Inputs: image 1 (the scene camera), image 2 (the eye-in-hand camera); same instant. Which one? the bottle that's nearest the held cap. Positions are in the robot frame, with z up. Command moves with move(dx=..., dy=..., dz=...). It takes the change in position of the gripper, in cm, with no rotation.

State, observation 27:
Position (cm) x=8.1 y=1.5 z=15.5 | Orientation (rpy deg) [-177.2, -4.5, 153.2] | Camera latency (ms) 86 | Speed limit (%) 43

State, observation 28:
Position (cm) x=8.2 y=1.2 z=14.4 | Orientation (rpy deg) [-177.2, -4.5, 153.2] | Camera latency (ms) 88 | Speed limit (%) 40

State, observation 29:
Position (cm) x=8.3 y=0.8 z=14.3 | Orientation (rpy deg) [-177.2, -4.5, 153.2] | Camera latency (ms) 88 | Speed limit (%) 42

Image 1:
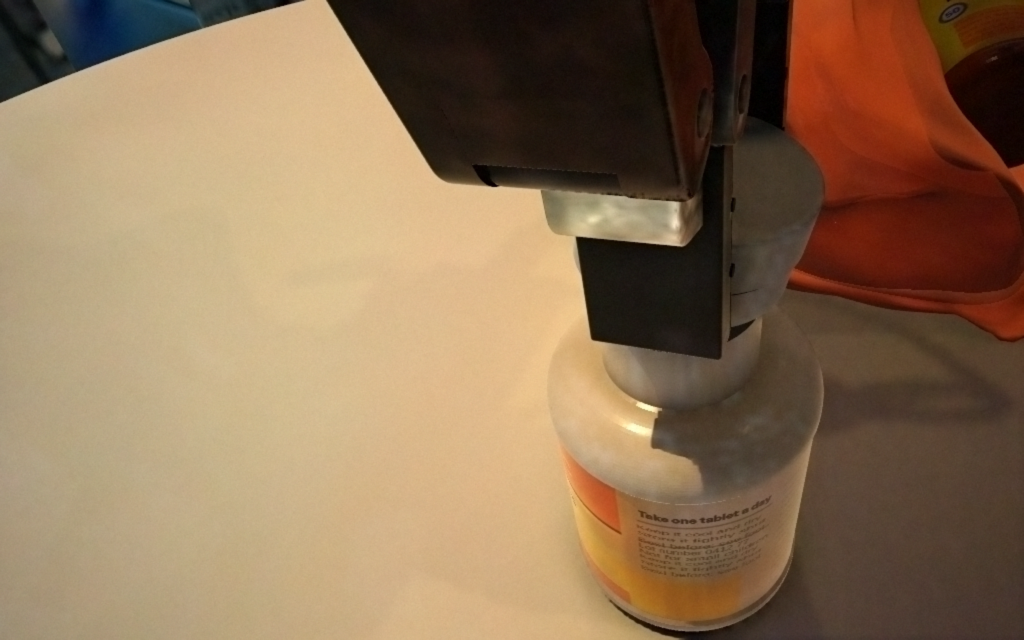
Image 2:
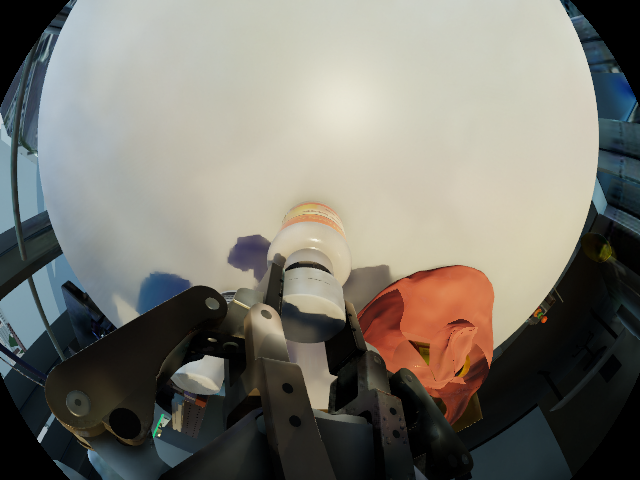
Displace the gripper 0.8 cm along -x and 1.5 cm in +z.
move(dx=-0.8, dy=0.0, dz=1.5)
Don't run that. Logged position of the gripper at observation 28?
x=8.2 y=1.2 z=14.4
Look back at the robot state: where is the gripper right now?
x=8.3 y=0.8 z=14.3
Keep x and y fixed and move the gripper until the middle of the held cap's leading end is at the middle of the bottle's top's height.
move(dx=0.0, dy=0.0, dz=-0.9)
